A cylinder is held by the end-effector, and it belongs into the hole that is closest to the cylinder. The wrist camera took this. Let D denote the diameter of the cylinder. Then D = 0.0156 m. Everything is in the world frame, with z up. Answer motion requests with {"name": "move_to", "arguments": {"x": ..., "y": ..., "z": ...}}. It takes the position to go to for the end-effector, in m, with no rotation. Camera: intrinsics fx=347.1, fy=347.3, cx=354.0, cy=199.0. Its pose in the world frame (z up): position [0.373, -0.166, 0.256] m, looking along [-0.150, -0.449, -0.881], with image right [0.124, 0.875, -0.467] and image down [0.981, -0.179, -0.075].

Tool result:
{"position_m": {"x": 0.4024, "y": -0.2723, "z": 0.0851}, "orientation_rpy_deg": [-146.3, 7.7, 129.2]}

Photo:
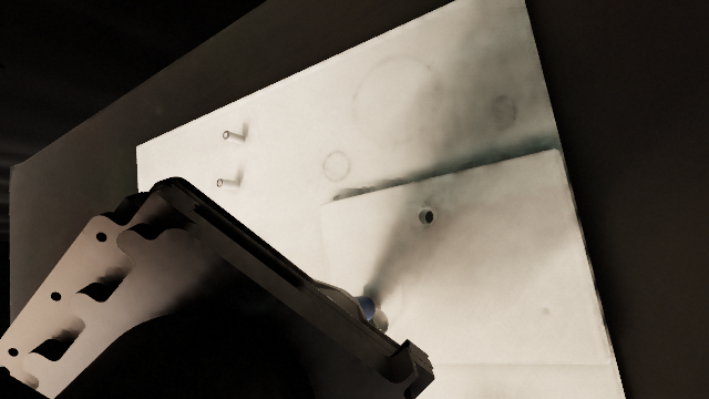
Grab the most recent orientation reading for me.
[-146.3, 7.7, 129.2]

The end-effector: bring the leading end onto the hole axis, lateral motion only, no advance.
{"name": "move_to", "arguments": {"x": 0.4114, "y": -0.2666, "z": 0.0851}}
